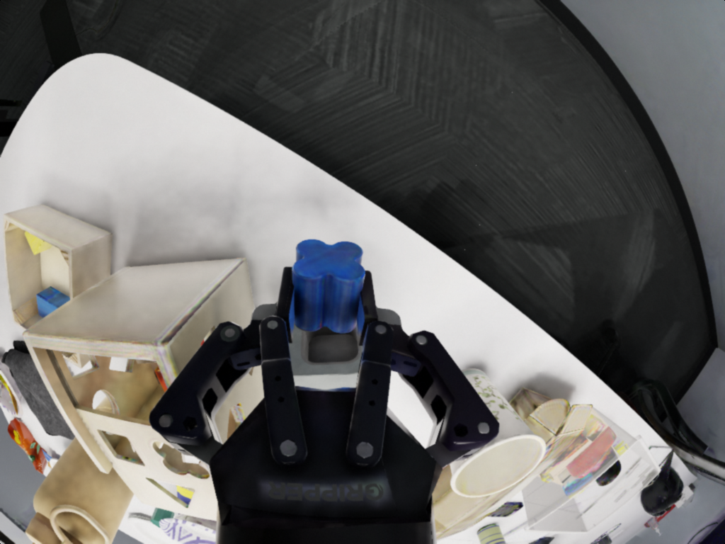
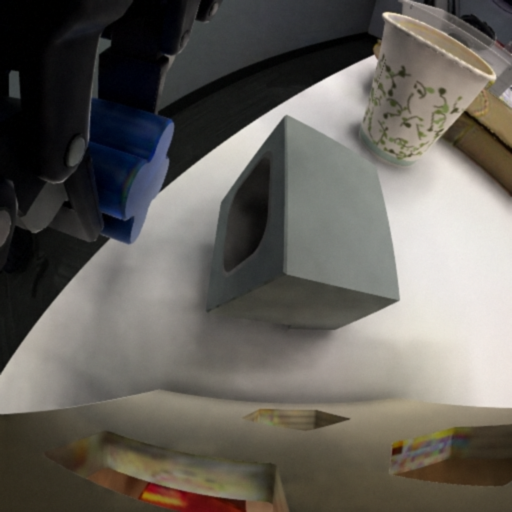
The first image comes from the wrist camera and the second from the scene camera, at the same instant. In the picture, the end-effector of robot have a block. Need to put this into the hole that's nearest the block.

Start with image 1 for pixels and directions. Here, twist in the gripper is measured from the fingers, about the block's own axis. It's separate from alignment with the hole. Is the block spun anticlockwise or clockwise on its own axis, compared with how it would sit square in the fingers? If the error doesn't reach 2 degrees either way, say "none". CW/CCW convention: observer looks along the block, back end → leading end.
none
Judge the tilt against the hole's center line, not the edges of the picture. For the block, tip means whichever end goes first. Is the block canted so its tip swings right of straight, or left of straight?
Left
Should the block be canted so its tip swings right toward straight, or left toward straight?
Right
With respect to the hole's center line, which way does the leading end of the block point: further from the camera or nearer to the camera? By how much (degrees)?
nearer, 5 degrees
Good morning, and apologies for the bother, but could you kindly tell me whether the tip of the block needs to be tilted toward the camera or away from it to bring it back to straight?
Away
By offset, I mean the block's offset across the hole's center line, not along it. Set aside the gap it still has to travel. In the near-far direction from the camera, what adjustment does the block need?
Move it farther from the camera.
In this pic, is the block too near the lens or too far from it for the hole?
Too near
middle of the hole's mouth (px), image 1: (330, 339)
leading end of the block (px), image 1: (325, 311)
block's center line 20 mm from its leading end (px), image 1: (326, 286)
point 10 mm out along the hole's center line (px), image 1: (329, 331)
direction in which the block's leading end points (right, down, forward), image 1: [-0.12, 0.78, 0.61]
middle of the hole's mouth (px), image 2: (244, 215)
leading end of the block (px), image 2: (150, 183)
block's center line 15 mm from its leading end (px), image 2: (110, 170)
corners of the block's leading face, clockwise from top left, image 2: (178, 109), (168, 175), (132, 253), (120, 200)
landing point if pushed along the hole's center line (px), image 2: (247, 212)
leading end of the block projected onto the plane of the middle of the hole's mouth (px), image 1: (330, 342)
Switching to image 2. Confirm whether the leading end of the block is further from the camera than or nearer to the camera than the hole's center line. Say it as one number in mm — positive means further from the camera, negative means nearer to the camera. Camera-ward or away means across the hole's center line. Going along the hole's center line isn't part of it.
-1.9
